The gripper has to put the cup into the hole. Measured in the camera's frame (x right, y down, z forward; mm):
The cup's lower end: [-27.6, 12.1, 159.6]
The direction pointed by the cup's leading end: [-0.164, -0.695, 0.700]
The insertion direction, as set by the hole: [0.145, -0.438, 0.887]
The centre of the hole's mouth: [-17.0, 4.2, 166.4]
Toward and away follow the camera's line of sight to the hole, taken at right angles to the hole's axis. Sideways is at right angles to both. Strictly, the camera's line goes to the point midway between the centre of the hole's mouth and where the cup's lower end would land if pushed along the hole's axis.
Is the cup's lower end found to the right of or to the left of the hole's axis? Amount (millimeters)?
Left, 6 mm
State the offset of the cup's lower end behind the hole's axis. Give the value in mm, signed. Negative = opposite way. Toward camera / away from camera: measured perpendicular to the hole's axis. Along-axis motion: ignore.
8
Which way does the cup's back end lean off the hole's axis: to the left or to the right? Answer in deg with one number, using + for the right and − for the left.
24
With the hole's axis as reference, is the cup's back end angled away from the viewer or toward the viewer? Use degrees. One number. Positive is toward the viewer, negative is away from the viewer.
-8
